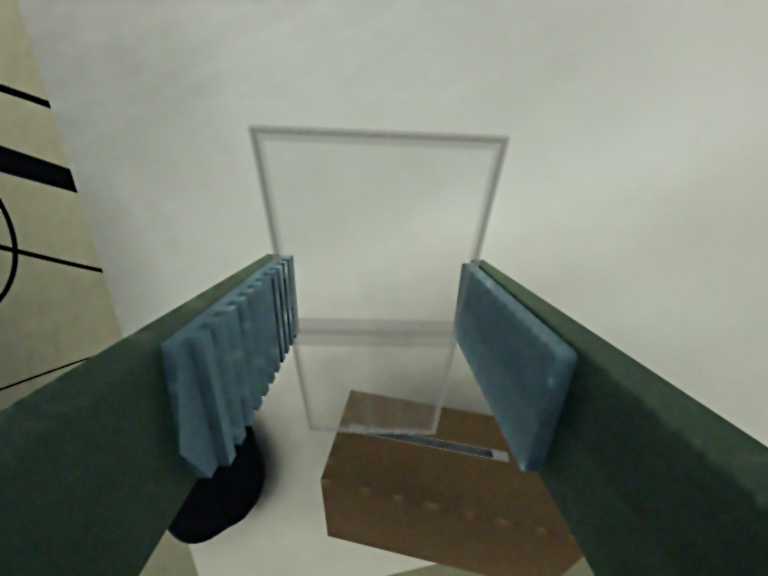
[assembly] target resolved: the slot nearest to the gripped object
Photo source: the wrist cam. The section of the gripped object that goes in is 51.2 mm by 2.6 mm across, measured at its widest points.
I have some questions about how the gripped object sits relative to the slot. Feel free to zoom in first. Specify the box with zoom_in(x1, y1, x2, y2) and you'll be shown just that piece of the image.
zoom_in(170, 136, 610, 576)
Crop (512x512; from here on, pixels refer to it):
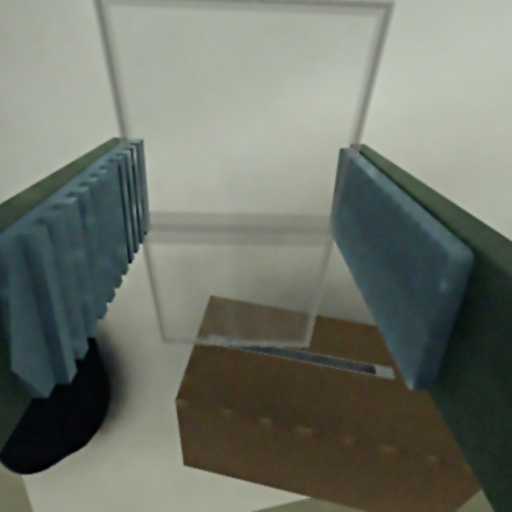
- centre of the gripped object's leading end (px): (235, 344)
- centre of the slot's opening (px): (298, 355)
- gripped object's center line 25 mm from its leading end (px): (236, 299)
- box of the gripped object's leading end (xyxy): [163, 339, 307, 348]
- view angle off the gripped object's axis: 29°
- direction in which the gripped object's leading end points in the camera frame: [-0.04, 0.83, 0.56]
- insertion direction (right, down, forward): [-0.05, 0.85, 0.52]
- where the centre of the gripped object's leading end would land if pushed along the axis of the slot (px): (235, 347)
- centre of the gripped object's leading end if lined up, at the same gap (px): (298, 352)
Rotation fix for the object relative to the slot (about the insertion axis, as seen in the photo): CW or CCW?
CW
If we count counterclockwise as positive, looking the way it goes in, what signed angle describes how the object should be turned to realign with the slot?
-10°
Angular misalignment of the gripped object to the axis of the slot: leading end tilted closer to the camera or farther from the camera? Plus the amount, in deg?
2° farther
